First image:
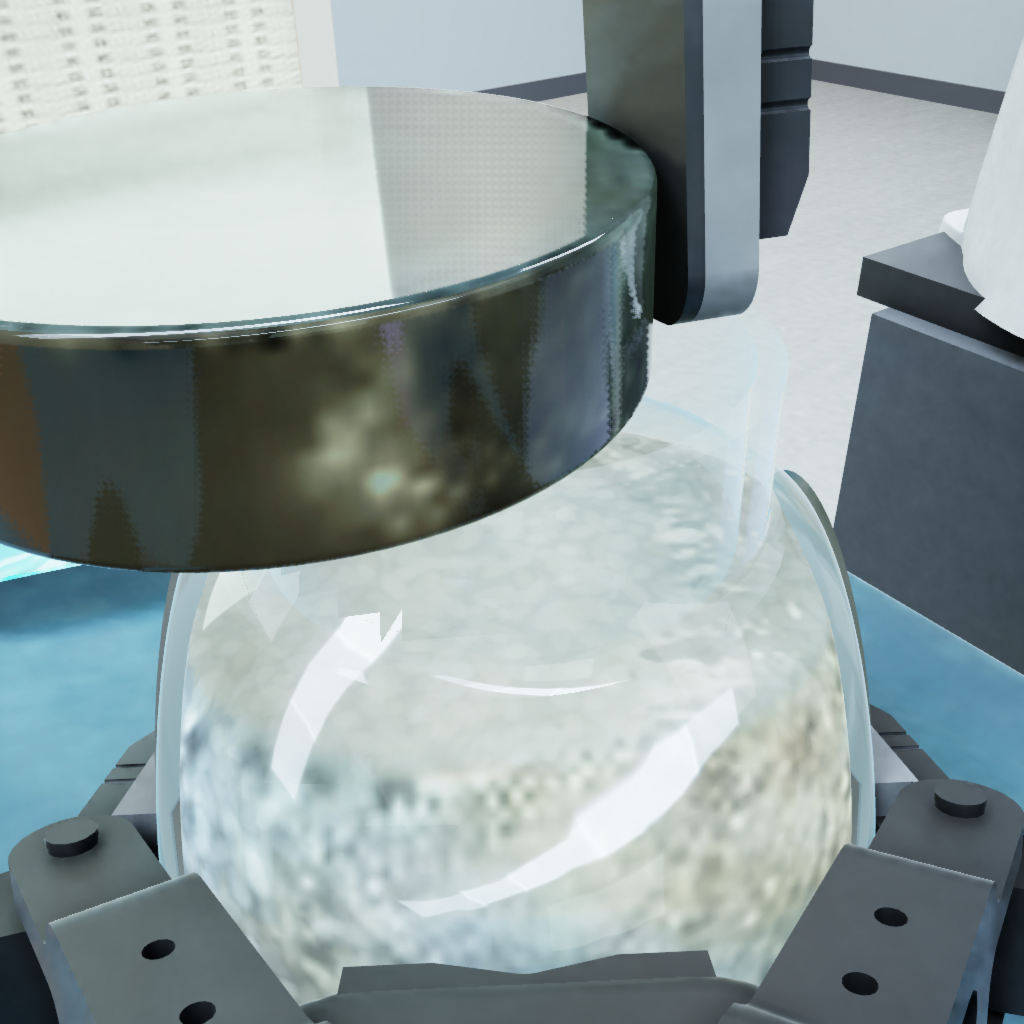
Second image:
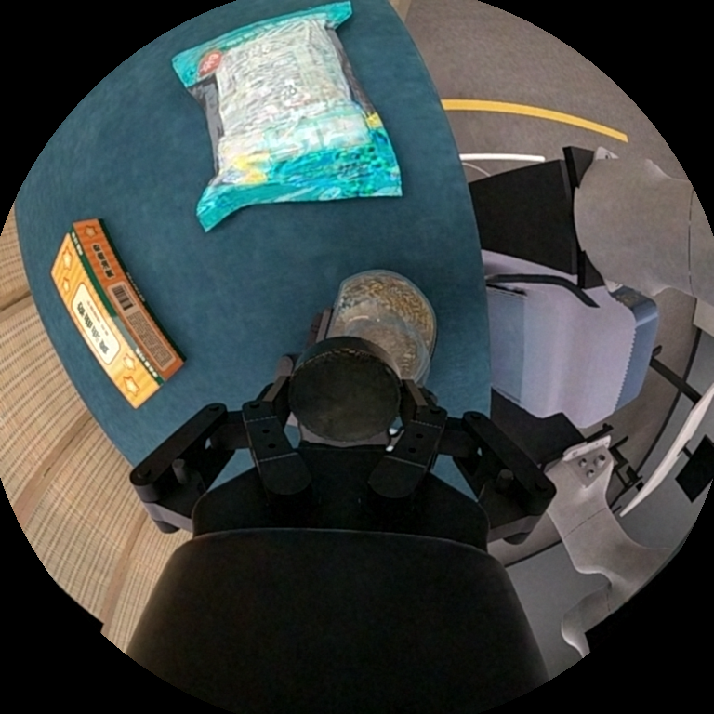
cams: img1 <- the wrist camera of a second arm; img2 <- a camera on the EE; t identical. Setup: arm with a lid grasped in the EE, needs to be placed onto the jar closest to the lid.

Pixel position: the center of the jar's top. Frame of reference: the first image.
(495, 344)
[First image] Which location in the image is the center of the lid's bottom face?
(293, 361)
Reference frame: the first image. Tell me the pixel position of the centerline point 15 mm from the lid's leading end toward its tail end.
(267, 198)
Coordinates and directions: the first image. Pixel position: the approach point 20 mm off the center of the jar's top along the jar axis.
(489, 148)
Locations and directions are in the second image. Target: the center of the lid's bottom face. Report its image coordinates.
(346, 385)
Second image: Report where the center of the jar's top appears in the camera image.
(382, 370)
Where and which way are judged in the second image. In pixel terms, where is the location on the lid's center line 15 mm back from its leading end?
(345, 400)
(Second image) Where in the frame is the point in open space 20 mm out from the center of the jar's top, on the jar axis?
(385, 389)
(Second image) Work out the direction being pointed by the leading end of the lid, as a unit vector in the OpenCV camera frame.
[-0.01, -0.47, 0.88]
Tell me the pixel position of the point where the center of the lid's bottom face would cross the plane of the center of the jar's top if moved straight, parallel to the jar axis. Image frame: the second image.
(346, 380)
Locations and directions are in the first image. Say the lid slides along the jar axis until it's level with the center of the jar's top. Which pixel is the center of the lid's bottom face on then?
(299, 408)
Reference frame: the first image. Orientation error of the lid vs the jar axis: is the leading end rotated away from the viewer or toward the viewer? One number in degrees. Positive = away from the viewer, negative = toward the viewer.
1
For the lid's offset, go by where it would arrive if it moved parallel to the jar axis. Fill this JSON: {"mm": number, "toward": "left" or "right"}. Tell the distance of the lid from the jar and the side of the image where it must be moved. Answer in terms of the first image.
{"mm": 19.8, "toward": "right"}
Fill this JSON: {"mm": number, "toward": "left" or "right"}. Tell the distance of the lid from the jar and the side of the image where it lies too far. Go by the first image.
{"mm": 19.8, "toward": "left"}
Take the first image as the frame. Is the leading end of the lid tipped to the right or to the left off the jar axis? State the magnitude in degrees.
Right, 1°
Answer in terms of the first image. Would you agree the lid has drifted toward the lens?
Yes
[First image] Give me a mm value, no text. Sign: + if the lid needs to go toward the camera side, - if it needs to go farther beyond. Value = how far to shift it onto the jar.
-11.5
